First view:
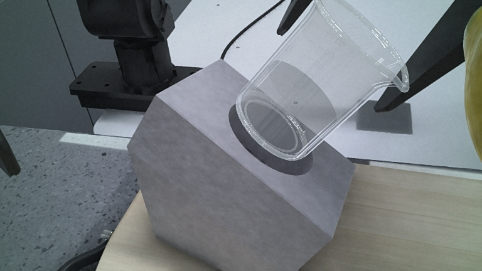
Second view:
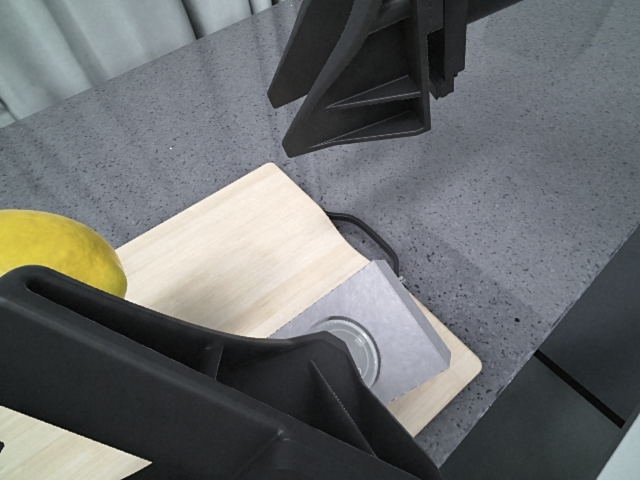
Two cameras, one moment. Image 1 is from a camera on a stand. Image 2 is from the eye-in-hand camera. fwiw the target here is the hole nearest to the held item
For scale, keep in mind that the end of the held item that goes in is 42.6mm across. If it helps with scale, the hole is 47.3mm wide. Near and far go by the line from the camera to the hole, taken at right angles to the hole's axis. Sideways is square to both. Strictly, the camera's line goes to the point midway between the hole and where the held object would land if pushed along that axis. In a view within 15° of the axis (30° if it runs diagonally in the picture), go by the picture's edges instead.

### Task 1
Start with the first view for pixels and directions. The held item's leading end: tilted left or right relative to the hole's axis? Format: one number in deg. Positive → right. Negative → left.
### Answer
-5.5
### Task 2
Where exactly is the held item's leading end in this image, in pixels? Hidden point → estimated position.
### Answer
(270, 126)
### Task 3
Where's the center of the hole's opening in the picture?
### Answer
(272, 136)
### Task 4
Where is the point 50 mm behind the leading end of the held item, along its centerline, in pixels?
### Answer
(346, 48)
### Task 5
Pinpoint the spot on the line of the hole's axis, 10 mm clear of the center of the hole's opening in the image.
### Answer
(284, 121)
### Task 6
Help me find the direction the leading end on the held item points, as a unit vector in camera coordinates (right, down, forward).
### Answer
[-0.59, 0.62, 0.52]
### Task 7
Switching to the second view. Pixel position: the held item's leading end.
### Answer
(342, 356)
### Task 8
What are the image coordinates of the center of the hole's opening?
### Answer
(339, 358)
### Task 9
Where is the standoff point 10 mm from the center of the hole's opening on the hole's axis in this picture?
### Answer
(333, 363)
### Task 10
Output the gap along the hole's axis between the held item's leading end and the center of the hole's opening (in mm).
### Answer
3.4 mm
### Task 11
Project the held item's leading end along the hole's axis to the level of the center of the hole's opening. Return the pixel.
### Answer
(344, 355)
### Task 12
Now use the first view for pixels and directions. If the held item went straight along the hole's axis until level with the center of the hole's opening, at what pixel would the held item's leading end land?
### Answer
(266, 131)
